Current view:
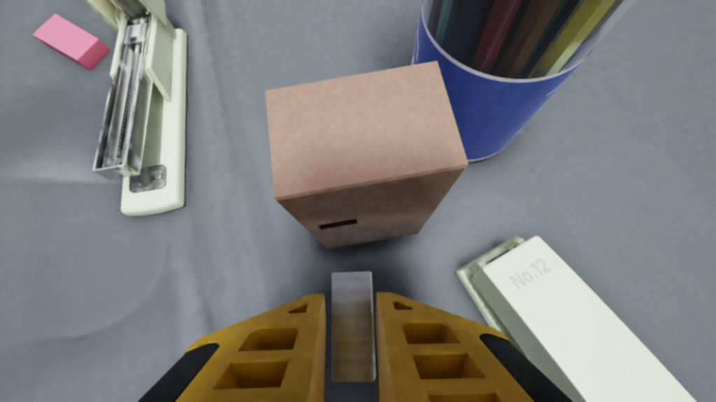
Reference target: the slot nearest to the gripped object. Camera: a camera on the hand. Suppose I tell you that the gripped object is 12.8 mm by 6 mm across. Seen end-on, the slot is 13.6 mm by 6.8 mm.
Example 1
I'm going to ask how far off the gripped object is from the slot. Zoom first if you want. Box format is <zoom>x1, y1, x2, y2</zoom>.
<zoom>270, 182, 490, 402</zoom>
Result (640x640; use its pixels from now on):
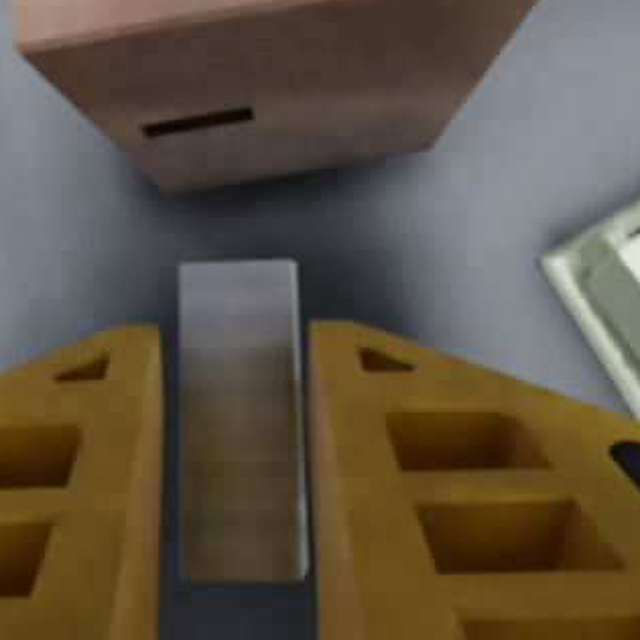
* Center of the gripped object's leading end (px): [238, 263]
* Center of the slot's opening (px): [197, 122]
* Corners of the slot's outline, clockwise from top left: [137, 126], [251, 106], [254, 119], [146, 138]
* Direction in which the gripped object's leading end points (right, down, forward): [-0.03, -0.95, 0.30]
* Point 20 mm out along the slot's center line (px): [222, 292]
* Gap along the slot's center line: 17.1 mm
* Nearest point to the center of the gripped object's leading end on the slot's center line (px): [218, 266]
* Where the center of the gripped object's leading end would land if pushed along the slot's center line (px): [216, 120]
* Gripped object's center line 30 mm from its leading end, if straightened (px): [282, 552]
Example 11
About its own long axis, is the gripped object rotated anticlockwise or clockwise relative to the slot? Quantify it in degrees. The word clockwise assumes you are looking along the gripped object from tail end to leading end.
Anticlockwise, 6°
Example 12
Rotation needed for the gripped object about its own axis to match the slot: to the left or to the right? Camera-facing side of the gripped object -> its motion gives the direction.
Right
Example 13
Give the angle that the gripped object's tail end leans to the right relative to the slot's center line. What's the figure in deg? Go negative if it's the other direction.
-8
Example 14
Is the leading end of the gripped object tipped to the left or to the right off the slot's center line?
Right
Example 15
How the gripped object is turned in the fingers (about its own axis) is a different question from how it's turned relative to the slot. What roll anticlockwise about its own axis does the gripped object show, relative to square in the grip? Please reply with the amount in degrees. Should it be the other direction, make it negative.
+11
